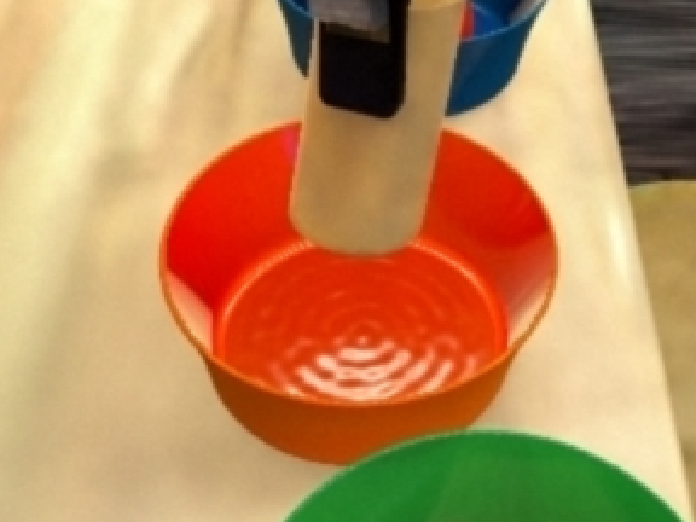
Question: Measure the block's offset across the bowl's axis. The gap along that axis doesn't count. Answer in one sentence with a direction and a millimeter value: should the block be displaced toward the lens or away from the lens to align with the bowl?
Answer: It should be displaced 8 mm away from the lens.

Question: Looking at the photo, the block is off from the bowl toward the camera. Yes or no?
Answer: Yes

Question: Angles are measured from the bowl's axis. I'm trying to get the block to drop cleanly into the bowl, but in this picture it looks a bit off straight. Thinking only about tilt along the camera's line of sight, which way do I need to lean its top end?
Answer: Toward the camera

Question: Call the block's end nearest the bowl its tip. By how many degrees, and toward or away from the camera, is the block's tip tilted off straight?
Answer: 11.2 degrees, toward the camera.

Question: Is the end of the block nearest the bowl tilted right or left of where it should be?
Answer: left

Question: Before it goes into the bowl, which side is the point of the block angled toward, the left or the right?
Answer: It's angled toward the left.

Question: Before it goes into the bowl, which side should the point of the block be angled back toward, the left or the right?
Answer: It should be angled back toward the right.

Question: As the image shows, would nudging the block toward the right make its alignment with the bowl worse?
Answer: No

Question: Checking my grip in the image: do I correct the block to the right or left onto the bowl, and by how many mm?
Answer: Right, 3 mm

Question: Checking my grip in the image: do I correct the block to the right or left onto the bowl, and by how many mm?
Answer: Right, 3 mm
